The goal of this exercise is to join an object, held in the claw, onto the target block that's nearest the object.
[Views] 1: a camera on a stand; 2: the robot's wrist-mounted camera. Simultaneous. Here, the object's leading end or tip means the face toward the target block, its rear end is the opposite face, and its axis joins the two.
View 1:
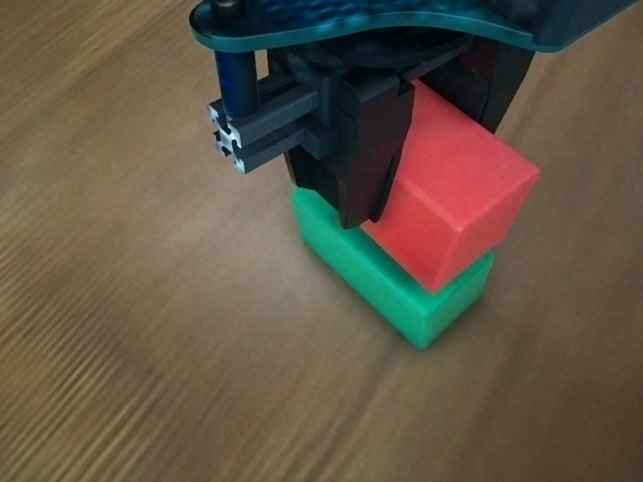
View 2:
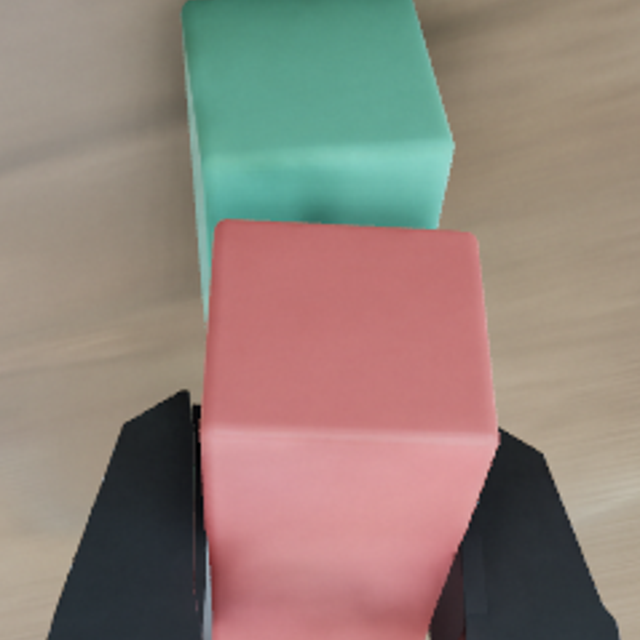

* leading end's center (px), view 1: (389, 197)
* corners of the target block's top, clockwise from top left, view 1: (287, 192), (354, 141), (498, 250), (426, 318)
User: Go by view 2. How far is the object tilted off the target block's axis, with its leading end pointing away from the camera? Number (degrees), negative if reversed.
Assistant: 4
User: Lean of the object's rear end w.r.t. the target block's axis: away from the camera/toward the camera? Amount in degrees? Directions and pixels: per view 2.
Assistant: toward, 4°
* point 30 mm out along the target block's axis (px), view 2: (354, 505)
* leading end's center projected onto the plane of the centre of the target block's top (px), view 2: (314, 317)
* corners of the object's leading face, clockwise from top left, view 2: (214, 212), (479, 225), (405, 507), (221, 500)
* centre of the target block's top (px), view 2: (320, 318)
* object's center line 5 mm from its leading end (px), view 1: (392, 186)
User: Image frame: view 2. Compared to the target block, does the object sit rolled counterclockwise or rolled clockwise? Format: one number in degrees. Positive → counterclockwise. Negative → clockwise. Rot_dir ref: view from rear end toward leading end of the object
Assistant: -1
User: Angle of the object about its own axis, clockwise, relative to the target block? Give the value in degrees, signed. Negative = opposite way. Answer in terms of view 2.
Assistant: 1
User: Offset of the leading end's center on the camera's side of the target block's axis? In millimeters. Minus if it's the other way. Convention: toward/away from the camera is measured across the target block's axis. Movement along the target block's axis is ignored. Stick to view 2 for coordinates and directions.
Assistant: 0.6
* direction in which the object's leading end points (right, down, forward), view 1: [-0.04, 0.56, 0.82]
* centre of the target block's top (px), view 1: (386, 220)
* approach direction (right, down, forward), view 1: [0.10, 0.51, 0.85]
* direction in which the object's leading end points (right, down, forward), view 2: [-0.01, -0.86, 0.52]
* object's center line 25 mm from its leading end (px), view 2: (328, 549)
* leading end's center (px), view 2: (327, 387)
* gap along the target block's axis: 11.9 mm
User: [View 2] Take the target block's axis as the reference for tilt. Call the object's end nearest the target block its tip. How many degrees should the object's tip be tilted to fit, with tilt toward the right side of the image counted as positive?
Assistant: -8°
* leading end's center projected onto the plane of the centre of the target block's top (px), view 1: (389, 219)
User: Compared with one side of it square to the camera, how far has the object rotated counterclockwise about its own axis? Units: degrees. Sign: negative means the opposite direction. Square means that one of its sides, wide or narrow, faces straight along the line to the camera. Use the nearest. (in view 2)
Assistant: -4
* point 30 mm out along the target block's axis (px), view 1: (386, 158)
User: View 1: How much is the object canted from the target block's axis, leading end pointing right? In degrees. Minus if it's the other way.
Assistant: -8
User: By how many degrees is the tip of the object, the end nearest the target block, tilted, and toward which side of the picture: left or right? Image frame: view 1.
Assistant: 8° to the left
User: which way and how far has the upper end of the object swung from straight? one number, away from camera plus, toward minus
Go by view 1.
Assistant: +4°
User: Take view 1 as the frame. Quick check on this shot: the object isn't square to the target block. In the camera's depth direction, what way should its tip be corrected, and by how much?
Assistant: Away from the camera, 4°
